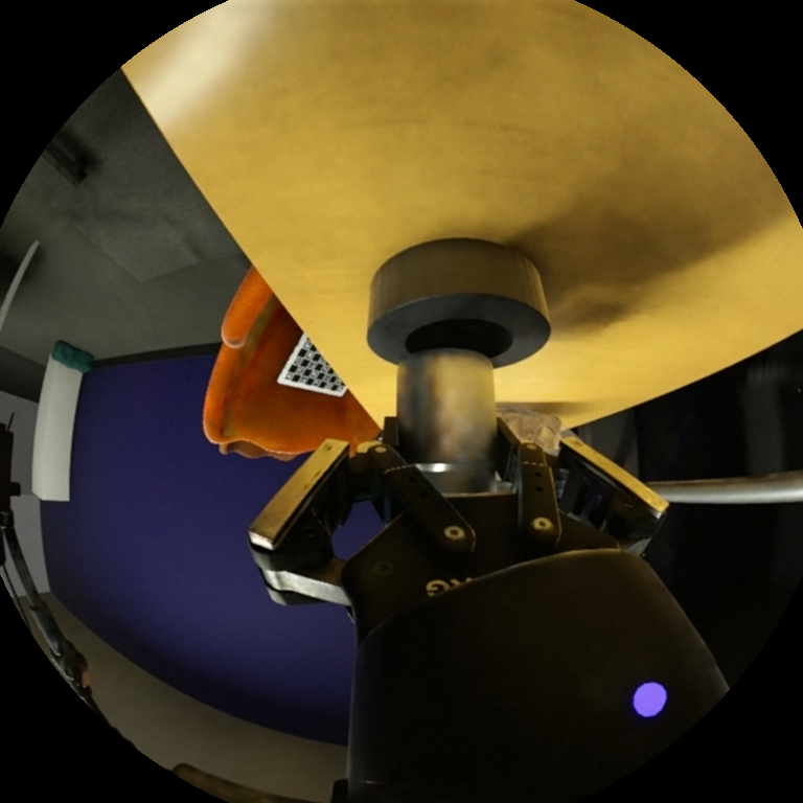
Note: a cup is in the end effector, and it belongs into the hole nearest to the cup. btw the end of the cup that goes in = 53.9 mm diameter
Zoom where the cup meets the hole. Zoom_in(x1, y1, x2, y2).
zoom_in(320, 200, 600, 480)
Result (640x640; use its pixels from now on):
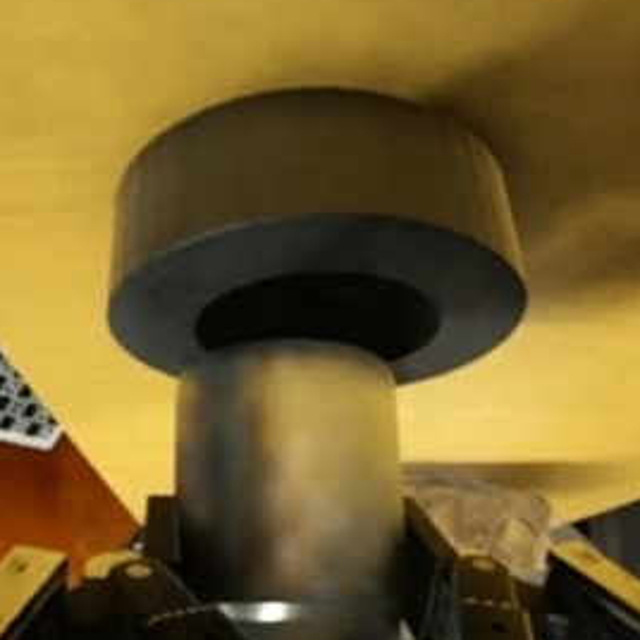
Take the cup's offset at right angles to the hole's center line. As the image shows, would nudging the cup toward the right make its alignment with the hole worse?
No
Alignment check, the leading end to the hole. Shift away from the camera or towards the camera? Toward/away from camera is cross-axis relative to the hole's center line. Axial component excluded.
Towards
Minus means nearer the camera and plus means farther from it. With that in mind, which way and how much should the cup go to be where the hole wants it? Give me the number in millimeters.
-15.3 mm
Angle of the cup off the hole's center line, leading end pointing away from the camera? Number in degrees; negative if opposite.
-5
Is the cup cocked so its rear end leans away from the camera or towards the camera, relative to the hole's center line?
Away
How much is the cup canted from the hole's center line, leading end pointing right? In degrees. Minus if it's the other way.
0
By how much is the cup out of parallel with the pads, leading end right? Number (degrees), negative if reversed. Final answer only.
0
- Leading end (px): (284, 367)
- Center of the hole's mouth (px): (318, 331)
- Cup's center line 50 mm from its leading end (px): (289, 574)
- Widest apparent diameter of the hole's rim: 248 px
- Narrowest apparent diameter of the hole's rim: 102 px
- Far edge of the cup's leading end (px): (287, 391)
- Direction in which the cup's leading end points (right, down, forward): [0.00, -0.99, 0.14]
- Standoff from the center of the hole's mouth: 2.5 mm
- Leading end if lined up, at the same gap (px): (318, 341)
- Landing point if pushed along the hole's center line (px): (284, 357)
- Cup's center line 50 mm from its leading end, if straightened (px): (288, 573)
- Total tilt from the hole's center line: 5°
